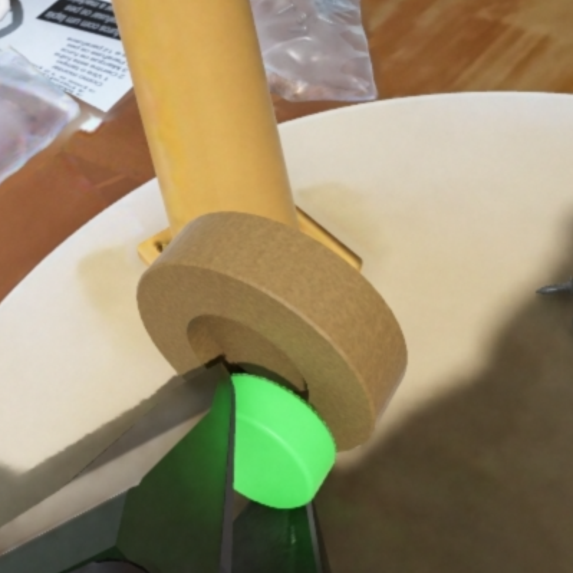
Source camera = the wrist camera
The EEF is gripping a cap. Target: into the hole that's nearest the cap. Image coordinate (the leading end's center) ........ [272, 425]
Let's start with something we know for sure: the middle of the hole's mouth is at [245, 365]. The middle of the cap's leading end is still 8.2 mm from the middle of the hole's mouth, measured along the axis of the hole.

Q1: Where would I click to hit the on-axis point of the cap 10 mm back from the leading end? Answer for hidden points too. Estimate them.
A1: [251, 456]
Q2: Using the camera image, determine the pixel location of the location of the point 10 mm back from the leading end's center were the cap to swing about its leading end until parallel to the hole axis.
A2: [250, 459]
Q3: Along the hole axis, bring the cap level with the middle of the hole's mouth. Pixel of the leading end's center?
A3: [288, 399]
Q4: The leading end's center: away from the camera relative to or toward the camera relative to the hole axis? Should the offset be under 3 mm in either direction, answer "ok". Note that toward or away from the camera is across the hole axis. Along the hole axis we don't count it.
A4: ok
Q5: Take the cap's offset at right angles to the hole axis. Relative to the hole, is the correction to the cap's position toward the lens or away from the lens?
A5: Toward the lens
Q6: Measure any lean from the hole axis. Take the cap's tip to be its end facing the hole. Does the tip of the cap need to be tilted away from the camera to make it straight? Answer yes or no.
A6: no
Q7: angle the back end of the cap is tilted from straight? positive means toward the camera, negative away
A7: +8°
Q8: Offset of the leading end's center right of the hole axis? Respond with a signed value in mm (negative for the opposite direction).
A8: 13
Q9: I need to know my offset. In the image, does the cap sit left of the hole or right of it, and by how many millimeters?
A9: Right of it, 13 mm
